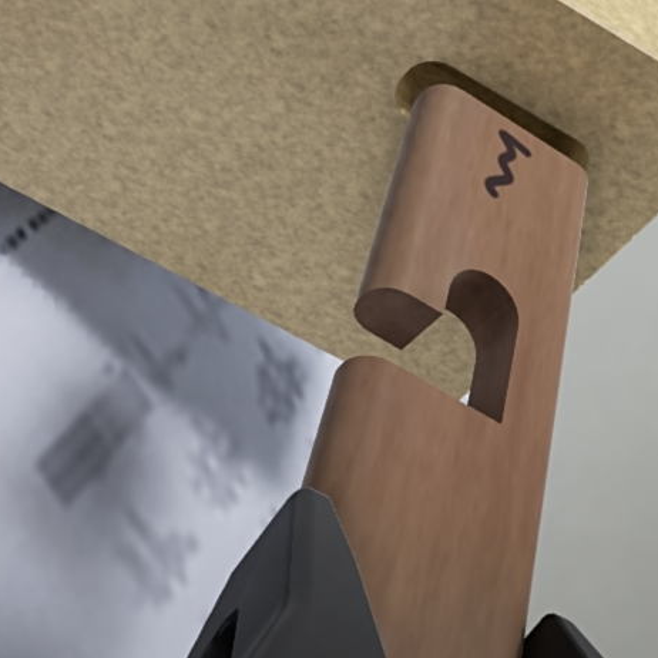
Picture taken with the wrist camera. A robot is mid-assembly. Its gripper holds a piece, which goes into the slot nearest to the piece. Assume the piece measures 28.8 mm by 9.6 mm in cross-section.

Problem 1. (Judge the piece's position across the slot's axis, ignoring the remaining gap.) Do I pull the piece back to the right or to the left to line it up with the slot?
left
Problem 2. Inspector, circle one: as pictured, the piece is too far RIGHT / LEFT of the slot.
Right
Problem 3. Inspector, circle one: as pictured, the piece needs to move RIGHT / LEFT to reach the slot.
Left
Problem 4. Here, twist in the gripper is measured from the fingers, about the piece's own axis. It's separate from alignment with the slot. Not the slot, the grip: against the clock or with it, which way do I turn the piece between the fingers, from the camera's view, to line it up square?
against
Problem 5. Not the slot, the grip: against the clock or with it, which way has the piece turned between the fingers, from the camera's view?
with
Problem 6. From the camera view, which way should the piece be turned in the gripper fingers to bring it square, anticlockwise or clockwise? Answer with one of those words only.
anticlockwise
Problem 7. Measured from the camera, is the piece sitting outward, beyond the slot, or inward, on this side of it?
Inward
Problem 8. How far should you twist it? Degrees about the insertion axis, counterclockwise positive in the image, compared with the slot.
+3
